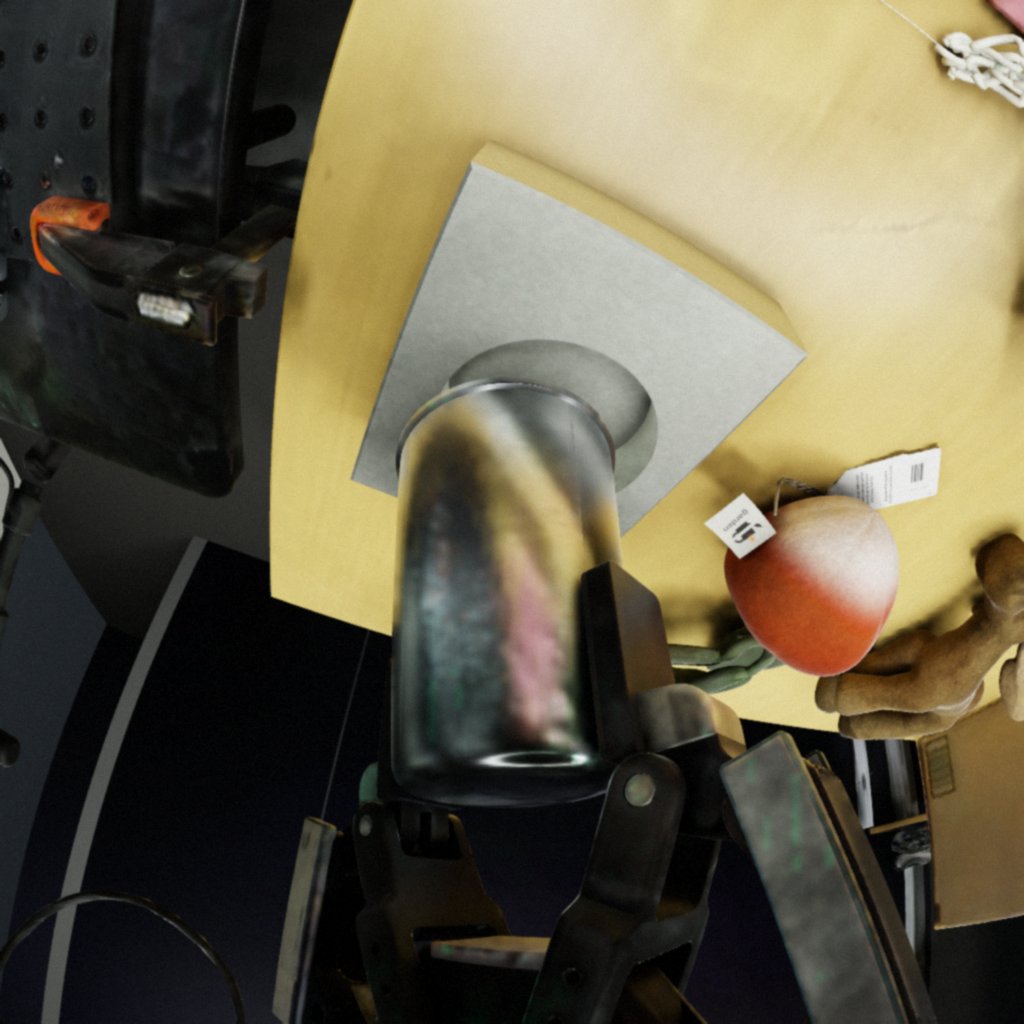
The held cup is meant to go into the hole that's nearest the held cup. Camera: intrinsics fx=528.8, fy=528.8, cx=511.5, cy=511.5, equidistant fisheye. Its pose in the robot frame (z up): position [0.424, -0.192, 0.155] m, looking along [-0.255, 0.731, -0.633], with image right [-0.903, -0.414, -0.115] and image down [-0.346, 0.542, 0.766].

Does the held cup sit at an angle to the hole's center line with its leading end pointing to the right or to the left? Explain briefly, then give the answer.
Leading end at (505, 467)
50 mm back along its center line: (510, 616)
If it were straight, that would be at (480, 617)
The difference has a component of 29.7 px to the right
At about 4.21 px/mm, that's 29.7 / 4.21 = 7.1 mm
Its rear end leans asin(7.1 / 50) = 8° that way, so its leading end points to the left
Answer: Left
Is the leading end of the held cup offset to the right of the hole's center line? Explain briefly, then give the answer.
Leading end at (505, 467), hole at (545, 435)
Gap along the axis ≈ 14.6 mm
Pushed straight in, it lands at (511, 434)
Its miss has a component of 33.9 px to the left
Scale that way ≈ 3.19 px/mm
Offset = 33.9 / 3.19 = 10.6 mm
Answer: No
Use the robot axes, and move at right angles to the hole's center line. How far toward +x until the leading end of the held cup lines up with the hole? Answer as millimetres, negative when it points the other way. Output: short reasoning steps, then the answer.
Move to the right ≈ 10.6 mm, along [-0.94, -0.34, 0.00]
Move further from the camera ≈ -1.6 mm, along [-0.34, 0.94, 0.00]
x: 10.6 × -0.94 + -1.6 × -0.34 = -9.4 mm
Answer: -9.4
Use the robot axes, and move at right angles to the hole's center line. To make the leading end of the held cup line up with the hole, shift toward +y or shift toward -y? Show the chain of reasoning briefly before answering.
Move to the right ≈ 10.6 mm, along [-0.94, -0.34, 0.00]
Move further from the camera ≈ -1.6 mm, along [-0.34, 0.94, 0.00]
y: 10.6 × -0.34 + -1.6 × 0.94 = -5.1 mm
Answer: -y
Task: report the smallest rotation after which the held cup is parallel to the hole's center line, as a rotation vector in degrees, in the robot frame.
[-4, 7, 0]
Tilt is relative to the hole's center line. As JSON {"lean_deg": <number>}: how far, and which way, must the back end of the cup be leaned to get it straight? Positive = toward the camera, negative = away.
{"lean_deg": -2}
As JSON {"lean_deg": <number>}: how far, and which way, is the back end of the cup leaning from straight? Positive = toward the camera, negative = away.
{"lean_deg": 2}
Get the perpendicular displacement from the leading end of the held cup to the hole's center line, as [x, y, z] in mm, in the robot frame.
[-9.4, -5.1, 0.0]
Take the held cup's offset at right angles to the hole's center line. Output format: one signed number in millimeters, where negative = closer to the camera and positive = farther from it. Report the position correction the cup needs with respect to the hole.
-1.6
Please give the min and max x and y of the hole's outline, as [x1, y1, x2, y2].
[436, 339, 657, 507]
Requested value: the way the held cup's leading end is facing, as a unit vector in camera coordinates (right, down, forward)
[-0.03, -0.76, 0.65]
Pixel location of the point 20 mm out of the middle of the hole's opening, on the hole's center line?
(540, 481)
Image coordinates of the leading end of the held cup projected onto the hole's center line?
(541, 468)
